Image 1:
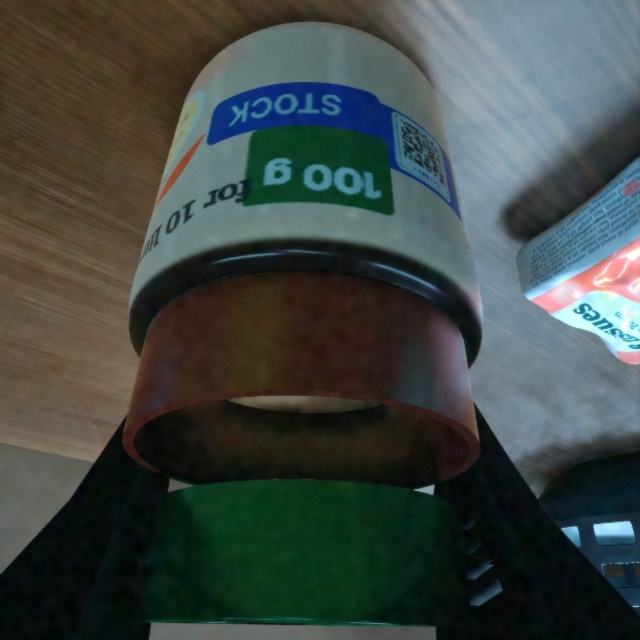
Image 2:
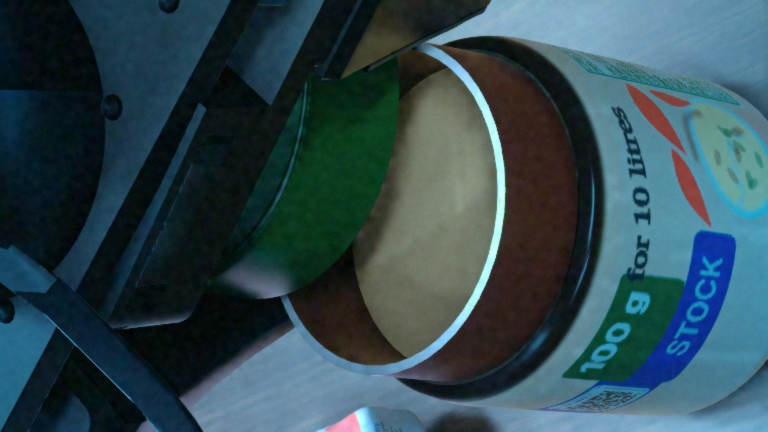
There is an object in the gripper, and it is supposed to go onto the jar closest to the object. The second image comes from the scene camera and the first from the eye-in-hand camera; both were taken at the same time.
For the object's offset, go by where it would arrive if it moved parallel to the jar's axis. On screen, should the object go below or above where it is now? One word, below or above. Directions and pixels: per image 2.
below

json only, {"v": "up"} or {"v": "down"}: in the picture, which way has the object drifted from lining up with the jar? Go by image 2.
{"v": "up"}

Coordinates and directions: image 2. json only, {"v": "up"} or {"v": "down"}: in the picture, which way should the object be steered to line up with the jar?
{"v": "down"}

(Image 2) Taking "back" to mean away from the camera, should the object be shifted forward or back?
forward
